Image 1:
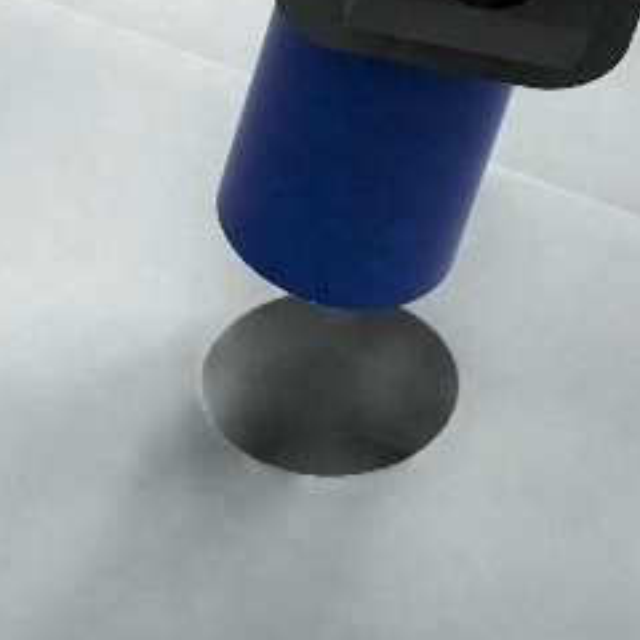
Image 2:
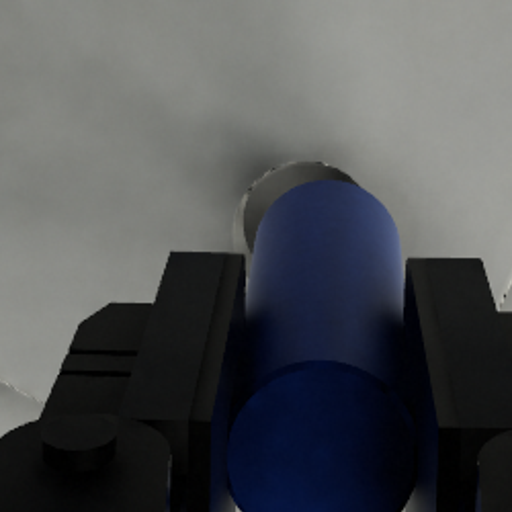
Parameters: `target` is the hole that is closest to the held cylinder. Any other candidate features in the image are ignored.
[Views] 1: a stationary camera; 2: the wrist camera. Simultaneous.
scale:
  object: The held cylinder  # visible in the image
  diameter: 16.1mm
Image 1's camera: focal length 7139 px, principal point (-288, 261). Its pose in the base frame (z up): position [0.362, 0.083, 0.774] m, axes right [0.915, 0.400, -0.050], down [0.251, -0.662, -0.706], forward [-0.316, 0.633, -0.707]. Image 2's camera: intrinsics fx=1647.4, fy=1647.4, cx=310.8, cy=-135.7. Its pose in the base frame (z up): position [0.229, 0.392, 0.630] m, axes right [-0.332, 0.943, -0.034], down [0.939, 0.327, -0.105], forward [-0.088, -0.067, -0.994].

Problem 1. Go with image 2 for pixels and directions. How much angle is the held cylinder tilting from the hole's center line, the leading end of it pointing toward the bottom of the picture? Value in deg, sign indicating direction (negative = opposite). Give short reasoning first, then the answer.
Leading end at (327, 249)
30 mm back along its center line: (323, 361)
If it were straight, that would be at (319, 290)
The difference has a component of 71.7 px toward the bottom of the picture
At about 11.12 px/mm, that's 71.7 / 11.12 = 6.4 mm
Its rear end leans asin(6.4 / 30) = 12° that way, so its leading end points toward the top of the picture
Final answer: -12
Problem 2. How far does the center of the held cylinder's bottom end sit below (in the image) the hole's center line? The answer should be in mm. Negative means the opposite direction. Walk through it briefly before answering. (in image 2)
Leading end at (327, 249), hole at (305, 234)
Gap along the axis ≈ 11.7 mm
Pushed straight in, it lands at (330, 236)
Its miss has a component of 2.1 px toward the bottom of the picture
Scale that way ≈ 8.68 px/mm
Offset = 2.1 / 8.68 = 0.2 mm
Final answer: 0.2
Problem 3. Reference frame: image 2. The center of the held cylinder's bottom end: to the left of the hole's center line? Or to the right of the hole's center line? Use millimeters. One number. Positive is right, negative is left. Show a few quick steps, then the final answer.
Leading end at (327, 249), hole at (305, 234)
Gap along the axis ≈ 11.7 mm
Pushed straight in, it lands at (330, 236)
Its miss has a component of 24.1 px right
Scale that way ≈ 8.52 px/mm
Offset = 24.1 / 8.52 = 2.8 mm
Final answer: 2.8
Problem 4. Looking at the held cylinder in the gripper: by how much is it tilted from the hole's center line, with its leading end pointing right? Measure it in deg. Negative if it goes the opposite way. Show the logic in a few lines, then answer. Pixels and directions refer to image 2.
Leading end at (327, 249)
30 mm back along its center line: (323, 361)
If it were straight, that would be at (319, 290)
The difference has a component of 3.8 px right
At about 10.86 px/mm, that's 3.8 / 10.86 = 0.3 mm
Its rear end leans asin(0.3 / 30) = 1° that way, so its leading end points left
Final answer: -1
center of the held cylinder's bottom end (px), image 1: (335, 226)
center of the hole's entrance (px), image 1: (329, 381)
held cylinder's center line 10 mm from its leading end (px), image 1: (370, 118)
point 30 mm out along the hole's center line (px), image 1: (334, 52)
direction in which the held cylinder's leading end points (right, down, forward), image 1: [-0.17, 0.69, 0.70]
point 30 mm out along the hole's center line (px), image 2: (294, 270)
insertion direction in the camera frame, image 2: [0.03, 0.11, 0.99]
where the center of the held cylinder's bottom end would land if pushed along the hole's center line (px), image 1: (333, 351)
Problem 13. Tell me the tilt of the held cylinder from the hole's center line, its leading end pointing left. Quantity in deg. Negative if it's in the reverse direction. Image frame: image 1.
12
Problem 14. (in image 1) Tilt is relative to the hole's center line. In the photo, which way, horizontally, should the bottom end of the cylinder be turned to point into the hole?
Right
